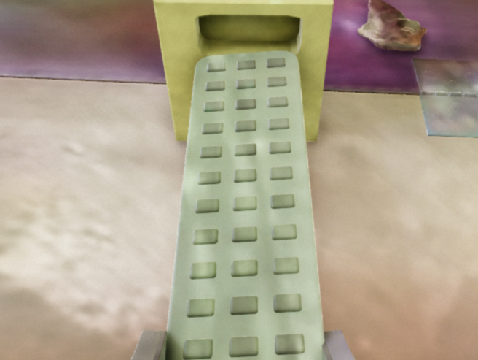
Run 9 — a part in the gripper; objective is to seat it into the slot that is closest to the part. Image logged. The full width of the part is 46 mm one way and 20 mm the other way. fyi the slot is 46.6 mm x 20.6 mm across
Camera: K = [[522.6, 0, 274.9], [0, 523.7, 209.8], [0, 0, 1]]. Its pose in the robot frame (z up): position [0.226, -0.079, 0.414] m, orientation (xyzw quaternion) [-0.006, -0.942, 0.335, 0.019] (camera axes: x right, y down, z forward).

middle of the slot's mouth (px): (249, 36)
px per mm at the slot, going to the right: 2.3
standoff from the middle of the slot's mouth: 3.2 mm
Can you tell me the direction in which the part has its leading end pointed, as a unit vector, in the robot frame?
[0.01, -1.00, 0.01]
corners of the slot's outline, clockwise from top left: (194, 14), (303, 15), (300, 56), (198, 55)
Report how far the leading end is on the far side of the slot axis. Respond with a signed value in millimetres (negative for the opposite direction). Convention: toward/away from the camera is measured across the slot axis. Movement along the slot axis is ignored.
14.6
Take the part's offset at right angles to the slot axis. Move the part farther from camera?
No
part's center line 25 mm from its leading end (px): (248, 103)
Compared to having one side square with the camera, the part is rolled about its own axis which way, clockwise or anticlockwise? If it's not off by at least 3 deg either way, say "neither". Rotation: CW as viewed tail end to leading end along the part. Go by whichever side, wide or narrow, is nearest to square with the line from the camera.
anticlockwise
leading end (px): (248, 68)
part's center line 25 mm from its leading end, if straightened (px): (247, 103)
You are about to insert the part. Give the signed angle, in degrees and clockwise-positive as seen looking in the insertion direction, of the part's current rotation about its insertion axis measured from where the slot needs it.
-5°
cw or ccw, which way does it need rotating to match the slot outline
cw
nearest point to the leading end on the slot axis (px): (249, 40)
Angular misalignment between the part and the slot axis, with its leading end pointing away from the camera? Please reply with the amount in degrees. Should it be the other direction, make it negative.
-1
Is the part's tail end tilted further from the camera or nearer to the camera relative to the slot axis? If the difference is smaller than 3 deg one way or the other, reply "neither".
neither
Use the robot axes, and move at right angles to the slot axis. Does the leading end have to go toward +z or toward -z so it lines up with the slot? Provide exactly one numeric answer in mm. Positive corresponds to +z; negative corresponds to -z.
14.5
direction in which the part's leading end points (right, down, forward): [-0.03, -0.78, 0.62]
